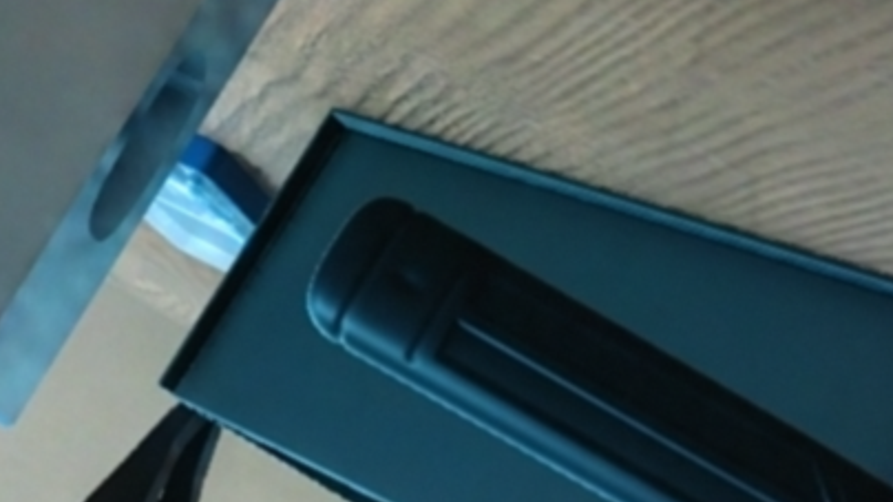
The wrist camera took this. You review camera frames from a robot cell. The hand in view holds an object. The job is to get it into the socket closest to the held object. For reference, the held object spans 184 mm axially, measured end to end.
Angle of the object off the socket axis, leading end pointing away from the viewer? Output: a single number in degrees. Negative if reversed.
8
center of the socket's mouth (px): (149, 146)
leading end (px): (332, 249)
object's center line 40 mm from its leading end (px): (672, 445)
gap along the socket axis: 21.5 mm
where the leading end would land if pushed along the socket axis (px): (150, 146)
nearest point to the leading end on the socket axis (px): (332, 249)
